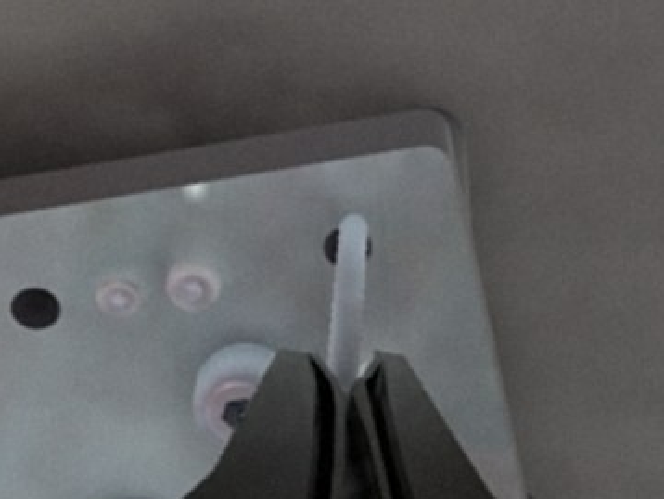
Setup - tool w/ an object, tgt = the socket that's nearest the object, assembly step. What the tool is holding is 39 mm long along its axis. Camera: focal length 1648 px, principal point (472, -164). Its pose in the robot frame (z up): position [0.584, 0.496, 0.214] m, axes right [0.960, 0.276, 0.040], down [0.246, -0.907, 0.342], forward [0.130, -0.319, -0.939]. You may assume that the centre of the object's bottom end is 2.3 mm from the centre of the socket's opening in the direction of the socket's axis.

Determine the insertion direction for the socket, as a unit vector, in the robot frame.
[0.00, 0.00, -1.00]
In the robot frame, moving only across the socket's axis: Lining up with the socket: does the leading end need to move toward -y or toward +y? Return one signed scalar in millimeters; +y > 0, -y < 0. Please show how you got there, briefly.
Move to the right ≈ -0.6 mm, along [0.98, 0.21, 0.00]
Move away from the viewer ≈ 4.9 mm, along [0.21, -0.98, 0.00]
y: -0.6 × 0.21 + 4.9 × -0.98 = -4.9 mm
Answer: -4.9
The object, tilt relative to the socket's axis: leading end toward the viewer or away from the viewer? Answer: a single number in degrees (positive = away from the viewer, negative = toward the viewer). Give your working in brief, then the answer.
Leading end at (353, 224)
20 mm back along its center line: (346, 328)
If it were straight, that would be at (348, 326)
The difference has a component of 1.3 px away from the viewer
At about 7.63 px/mm, that's 1.3 / 7.63 = 0.2 mm
Its back end leans asin(0.2 / 20) = 1° that way, so its leading end points toward the viewer
Answer: -1
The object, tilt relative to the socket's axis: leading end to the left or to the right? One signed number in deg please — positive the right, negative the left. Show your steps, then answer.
Leading end at (353, 224)
20 mm back along its center line: (346, 328)
If it were straight, that would be at (348, 326)
The difference has a component of 2.4 px to the left
At about 9.12 px/mm, that's 2.4 / 9.12 = 0.3 mm
Its back end leans asin(0.3 / 20) = 1° that way, so its leading end points to the right
Answer: 1
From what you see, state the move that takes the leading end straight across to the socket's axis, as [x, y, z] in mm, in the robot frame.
[0.4, -4.9, 0.0]
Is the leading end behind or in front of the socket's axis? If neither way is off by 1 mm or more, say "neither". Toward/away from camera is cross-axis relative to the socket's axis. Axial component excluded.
in front
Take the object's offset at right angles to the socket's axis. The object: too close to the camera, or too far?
Too close
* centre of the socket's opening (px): (347, 247)
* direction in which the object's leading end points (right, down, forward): [-0.03, -0.35, 0.94]
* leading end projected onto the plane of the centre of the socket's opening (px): (354, 214)
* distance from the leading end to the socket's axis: 4.9 mm
